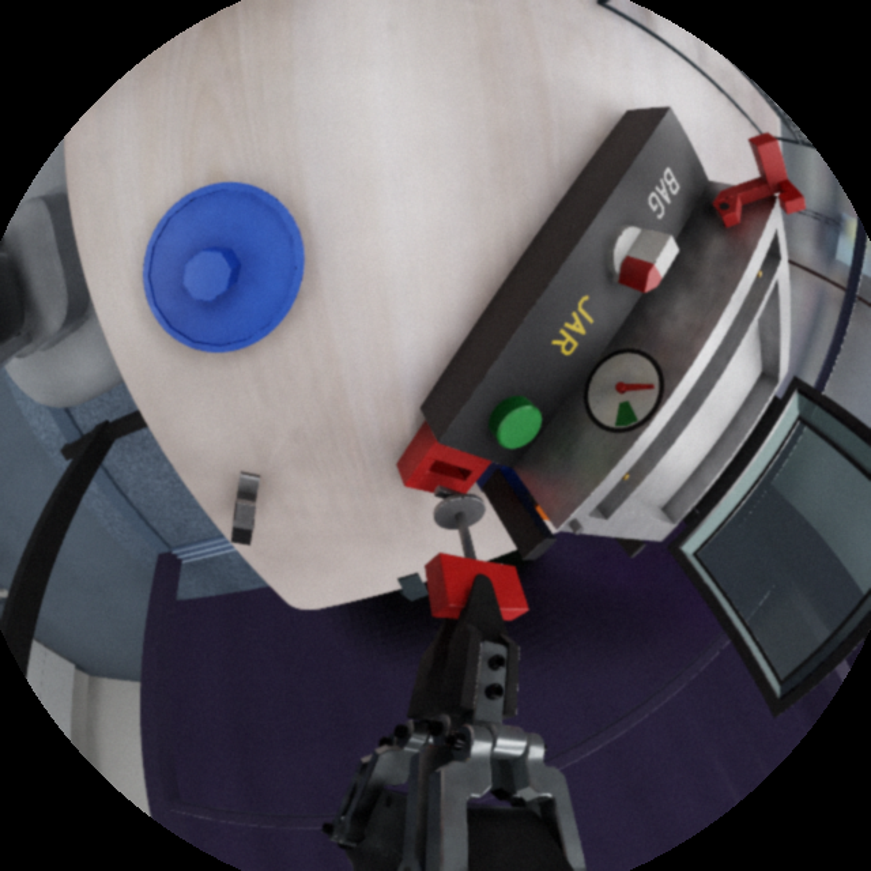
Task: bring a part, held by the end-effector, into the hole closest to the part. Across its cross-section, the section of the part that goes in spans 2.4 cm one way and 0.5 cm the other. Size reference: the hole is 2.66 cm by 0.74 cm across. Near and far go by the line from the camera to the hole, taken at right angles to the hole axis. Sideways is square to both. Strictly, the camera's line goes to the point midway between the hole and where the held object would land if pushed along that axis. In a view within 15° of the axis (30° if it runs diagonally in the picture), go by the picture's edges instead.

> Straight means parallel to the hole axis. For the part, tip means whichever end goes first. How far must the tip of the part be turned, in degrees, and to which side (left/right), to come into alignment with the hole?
9.9 degrees, left
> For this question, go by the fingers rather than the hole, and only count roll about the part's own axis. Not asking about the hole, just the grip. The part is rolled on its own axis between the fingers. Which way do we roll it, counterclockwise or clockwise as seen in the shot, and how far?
Counterclockwise, 5.7°
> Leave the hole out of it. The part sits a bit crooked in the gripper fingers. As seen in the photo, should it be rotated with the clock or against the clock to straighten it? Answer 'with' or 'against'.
against
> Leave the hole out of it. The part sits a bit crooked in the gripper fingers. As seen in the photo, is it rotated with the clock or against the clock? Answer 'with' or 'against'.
with
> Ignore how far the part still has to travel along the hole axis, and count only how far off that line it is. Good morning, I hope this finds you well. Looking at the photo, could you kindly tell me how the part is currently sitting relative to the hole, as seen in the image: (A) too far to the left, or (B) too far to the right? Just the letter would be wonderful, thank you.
A
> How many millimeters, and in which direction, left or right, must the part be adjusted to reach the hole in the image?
3.8 mm, right
